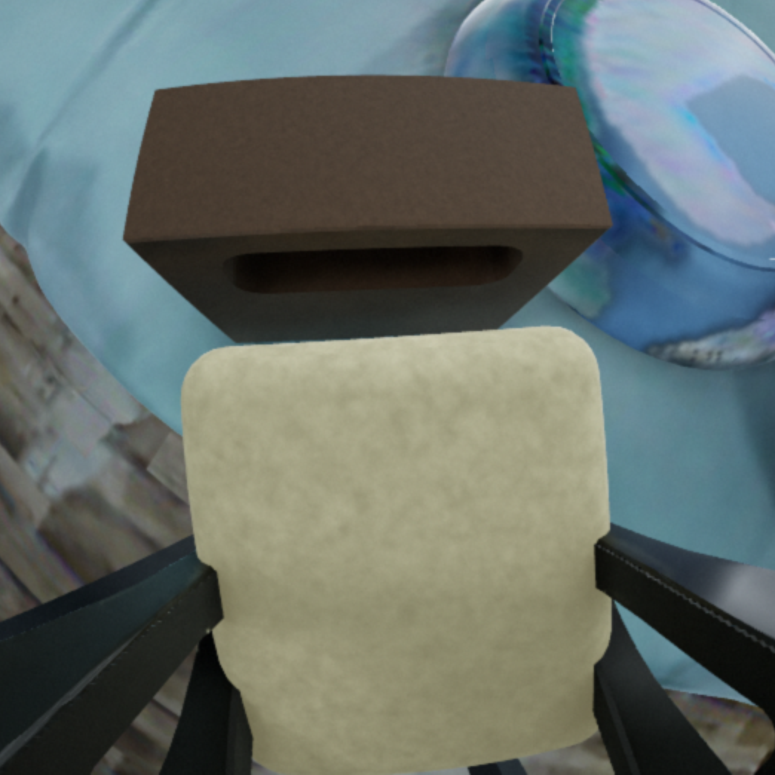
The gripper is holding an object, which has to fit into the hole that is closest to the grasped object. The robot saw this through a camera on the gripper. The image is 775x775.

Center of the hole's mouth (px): (373, 271)
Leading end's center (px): (386, 340)
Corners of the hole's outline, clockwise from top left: (211, 255), (534, 245), (501, 284), (240, 295)
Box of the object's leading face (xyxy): [191, 319, 580, 354]
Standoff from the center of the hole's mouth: 21.5 mm
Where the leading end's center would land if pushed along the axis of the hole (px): (379, 216)
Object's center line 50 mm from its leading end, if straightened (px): (415, 651)
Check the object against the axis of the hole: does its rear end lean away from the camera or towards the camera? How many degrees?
Away, 6°
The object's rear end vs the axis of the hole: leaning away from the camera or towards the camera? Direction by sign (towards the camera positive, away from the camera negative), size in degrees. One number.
-6
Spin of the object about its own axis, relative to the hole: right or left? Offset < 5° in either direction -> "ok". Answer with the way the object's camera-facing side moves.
ok
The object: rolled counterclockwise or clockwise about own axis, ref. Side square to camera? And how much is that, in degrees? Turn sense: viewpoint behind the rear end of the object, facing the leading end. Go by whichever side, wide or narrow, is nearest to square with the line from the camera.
0°
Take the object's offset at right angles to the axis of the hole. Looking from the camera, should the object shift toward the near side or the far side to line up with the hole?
Far side
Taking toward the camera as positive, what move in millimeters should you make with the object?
-27.1 mm
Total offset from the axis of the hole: 27.1 mm
